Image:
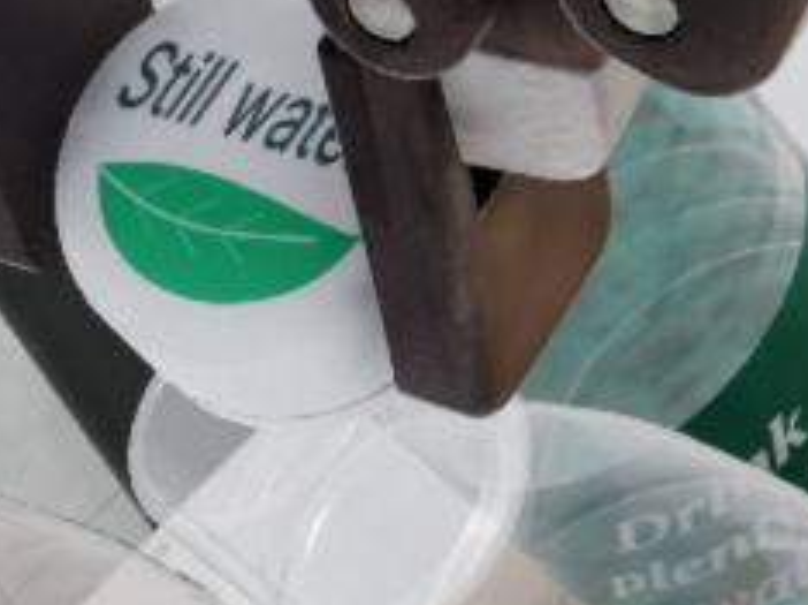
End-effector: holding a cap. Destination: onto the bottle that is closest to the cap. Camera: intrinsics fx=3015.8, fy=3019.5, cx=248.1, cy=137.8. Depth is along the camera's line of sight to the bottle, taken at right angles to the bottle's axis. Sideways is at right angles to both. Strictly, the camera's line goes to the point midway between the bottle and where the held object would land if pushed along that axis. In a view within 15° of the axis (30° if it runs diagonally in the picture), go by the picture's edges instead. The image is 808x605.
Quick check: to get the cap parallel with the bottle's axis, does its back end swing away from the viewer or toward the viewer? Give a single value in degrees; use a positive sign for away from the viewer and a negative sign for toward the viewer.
23
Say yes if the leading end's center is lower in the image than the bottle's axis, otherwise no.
no
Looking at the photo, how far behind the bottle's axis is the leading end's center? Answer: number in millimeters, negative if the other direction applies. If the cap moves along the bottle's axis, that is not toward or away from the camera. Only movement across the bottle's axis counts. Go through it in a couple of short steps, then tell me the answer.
Leading end at x=315, y=232, bottle at x=250, y=398
Gap along the axis ≈ 11.0 mm
Pushed straight on, it lands at x=392, y=307
Its miss has a component of 42.9 px toward the viewer
Scale that way ≈ 7.83 px/mm
Offset = 42.9 / 7.83 = 5.5 mm
Final answer: -5.5
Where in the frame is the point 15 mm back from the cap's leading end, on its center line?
x=244, y=162
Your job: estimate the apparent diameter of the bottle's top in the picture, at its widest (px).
311 px
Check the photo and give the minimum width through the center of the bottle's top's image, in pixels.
195 px
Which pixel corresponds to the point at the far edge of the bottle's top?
x=182, y=331
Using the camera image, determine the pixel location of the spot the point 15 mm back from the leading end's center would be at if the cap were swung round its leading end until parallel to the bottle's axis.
x=203, y=123
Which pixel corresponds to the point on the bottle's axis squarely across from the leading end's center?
x=170, y=327
